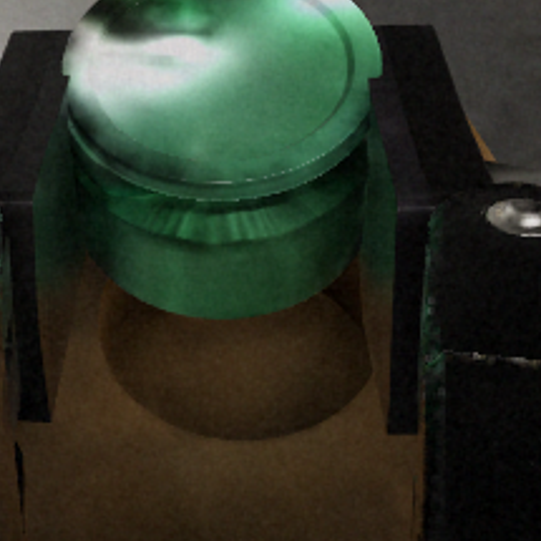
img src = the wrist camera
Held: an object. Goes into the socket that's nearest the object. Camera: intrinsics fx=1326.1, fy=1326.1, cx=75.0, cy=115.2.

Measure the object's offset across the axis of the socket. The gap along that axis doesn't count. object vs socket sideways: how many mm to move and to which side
1.7 mm, right
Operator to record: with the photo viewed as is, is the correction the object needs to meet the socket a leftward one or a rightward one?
Rightward
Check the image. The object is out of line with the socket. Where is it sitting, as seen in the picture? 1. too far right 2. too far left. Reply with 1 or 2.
2
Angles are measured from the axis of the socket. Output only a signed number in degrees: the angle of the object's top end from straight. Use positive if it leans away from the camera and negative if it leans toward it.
-3
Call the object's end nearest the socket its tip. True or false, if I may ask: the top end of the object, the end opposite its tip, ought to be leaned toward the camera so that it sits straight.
False
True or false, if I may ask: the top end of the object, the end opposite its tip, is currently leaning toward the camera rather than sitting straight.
True
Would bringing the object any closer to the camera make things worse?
Yes
